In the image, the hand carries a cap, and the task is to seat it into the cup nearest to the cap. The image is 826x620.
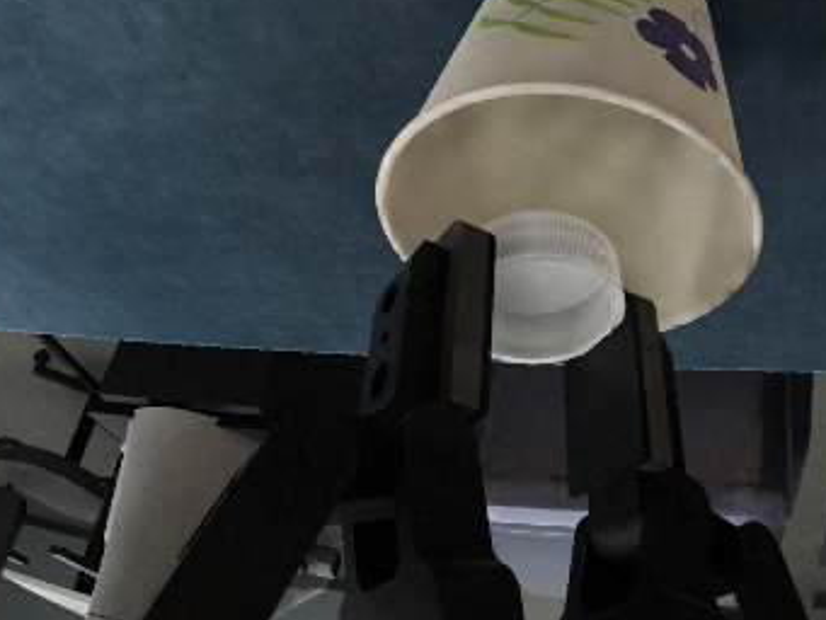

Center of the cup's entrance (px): [565, 235]
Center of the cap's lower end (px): [535, 261]
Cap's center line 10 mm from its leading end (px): [537, 301]
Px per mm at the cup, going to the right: 5.2
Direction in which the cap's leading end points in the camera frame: [-0.06, -0.77, 0.64]
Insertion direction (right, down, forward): [0.13, -0.81, 0.58]
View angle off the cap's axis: 48 deg
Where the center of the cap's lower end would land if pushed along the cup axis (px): [537, 249]
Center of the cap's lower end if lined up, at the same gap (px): [564, 247]
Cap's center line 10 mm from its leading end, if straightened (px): [528, 303]
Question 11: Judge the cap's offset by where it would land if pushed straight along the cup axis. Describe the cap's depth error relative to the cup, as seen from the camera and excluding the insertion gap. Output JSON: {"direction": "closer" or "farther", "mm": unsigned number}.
{"direction": "farther", "mm": 5.9}
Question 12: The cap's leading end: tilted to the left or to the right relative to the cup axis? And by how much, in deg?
Left, 10 deg
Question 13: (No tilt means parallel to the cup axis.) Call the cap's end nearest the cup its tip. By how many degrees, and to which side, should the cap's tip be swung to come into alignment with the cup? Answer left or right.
10 degrees, right
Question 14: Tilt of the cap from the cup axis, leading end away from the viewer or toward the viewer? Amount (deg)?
Away, 5 deg
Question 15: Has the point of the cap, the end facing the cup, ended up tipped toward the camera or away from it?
Away from it
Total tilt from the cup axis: 12 deg
